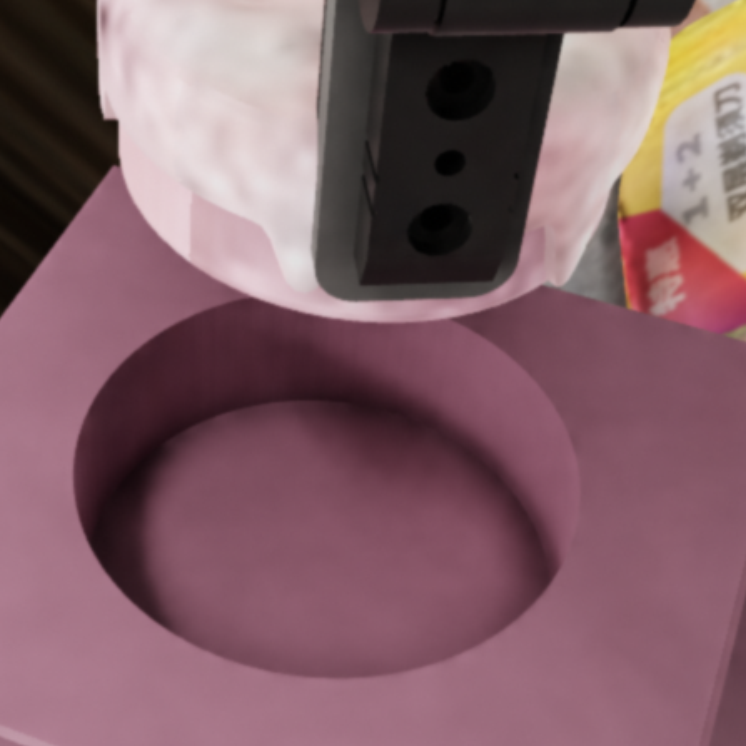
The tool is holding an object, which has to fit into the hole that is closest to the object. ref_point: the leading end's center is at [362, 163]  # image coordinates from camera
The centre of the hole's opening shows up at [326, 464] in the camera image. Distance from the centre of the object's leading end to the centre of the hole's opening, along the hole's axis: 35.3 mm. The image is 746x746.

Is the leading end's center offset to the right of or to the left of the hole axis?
Right
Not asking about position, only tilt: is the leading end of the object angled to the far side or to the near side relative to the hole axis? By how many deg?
1° to the near side
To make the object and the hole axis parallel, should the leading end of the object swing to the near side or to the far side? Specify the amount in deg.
1° to the far side
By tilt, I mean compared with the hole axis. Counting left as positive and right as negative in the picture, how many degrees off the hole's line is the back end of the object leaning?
-2°
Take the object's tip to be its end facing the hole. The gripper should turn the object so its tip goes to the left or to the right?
So the tip goes to the right.
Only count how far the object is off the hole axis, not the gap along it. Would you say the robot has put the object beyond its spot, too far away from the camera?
Yes
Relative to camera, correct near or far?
Near
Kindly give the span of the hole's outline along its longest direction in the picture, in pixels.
507
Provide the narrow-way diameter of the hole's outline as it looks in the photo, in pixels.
384
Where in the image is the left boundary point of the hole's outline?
[76, 442]
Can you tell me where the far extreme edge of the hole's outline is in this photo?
[341, 291]
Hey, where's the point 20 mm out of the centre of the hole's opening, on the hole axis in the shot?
[334, 361]
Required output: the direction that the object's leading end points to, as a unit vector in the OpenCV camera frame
[-0.06, 0.66, 0.75]
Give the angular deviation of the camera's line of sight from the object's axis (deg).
53
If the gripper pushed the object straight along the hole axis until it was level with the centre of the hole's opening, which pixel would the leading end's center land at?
[345, 356]
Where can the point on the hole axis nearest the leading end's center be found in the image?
[342, 271]
